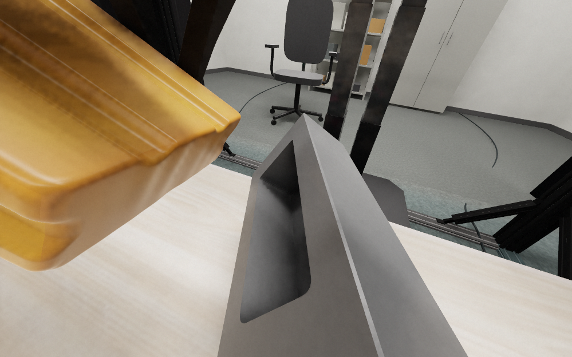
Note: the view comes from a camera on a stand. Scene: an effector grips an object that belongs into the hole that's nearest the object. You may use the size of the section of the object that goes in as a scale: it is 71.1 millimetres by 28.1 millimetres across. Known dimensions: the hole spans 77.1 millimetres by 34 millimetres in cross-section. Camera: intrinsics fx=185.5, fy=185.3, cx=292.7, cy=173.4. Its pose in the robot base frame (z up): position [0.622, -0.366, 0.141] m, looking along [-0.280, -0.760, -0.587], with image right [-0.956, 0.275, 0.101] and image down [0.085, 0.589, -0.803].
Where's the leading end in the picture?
(186, 167)

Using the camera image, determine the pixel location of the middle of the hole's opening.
(273, 207)

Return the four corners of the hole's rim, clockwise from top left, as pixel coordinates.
(292, 139), (312, 289), (237, 331), (259, 177)

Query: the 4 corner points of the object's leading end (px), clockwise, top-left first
(55, 196), (245, 116), (220, 159), (49, 285)

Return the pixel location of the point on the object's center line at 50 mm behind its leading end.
(32, 65)

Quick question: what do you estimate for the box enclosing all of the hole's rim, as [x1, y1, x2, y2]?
[237, 139, 312, 331]

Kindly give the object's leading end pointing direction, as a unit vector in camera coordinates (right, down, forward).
[0.80, 0.58, 0.16]

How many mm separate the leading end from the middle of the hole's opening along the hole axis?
36 mm

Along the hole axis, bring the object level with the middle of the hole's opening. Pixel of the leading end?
(275, 211)

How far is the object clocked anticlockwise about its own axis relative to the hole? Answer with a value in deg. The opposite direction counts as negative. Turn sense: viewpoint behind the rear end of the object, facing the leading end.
+1.3

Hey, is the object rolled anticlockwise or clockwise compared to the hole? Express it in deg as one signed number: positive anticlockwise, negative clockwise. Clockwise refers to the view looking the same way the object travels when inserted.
+1.3

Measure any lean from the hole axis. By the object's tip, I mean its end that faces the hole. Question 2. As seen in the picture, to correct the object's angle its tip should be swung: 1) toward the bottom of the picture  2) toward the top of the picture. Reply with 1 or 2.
2

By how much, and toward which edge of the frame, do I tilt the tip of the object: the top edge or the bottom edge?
7.8° toward the top edge

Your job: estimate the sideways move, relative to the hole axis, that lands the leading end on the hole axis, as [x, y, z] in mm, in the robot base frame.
[0.2, -3.9, -1.6]

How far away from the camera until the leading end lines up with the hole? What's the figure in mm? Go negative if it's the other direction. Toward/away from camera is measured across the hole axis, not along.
+4

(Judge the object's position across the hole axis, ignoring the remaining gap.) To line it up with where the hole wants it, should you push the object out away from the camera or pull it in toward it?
Push out

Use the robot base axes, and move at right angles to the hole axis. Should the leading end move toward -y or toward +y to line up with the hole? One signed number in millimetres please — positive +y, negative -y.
-4

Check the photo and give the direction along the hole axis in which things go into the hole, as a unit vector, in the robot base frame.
[-0.81, 0.18, -0.55]

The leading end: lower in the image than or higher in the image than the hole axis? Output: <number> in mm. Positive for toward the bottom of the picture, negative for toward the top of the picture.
+1

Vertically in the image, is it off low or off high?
Low

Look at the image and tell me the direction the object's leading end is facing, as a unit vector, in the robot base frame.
[-0.76, 0.44, -0.48]

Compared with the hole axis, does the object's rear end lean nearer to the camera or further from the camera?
further

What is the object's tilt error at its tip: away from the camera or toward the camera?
The tip is off by 14.0° toward the camera.
